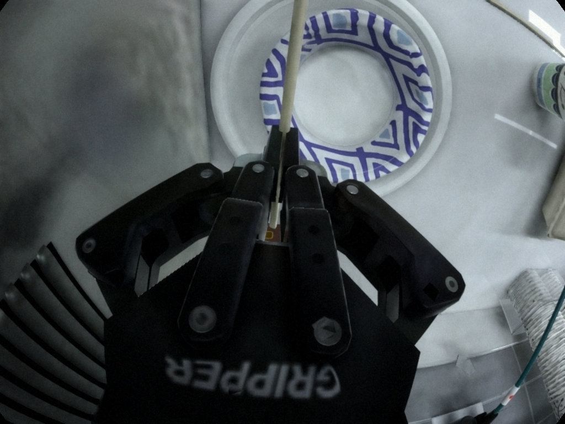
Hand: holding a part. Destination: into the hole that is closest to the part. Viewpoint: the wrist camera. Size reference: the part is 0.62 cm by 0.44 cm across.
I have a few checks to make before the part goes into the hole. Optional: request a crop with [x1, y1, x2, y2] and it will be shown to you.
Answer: [230, 180, 330, 280]
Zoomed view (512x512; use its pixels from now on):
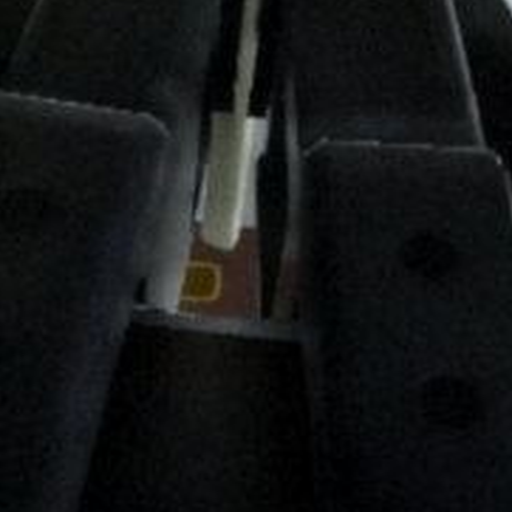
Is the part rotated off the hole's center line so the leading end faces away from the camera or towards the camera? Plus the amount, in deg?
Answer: Towards, 1°
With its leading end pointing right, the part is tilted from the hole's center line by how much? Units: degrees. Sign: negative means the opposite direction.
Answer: 1
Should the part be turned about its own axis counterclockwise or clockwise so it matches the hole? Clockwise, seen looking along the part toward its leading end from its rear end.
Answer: Counterclockwise
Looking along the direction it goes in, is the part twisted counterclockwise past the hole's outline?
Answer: No.
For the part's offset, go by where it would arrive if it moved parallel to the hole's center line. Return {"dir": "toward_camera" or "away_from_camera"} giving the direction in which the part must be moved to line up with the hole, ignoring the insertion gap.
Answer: {"dir": "toward_camera"}
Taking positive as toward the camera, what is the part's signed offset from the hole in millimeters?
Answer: -3.3 mm
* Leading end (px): (219, 236)
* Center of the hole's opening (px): (194, 281)
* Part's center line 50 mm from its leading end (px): (235, 99)
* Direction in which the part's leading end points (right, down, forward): [-0.08, 0.45, 0.89]
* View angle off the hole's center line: 21°
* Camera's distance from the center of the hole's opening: 23.5 cm
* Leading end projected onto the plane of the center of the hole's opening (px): (215, 267)
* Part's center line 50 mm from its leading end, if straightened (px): (238, 103)
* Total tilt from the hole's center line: 1°
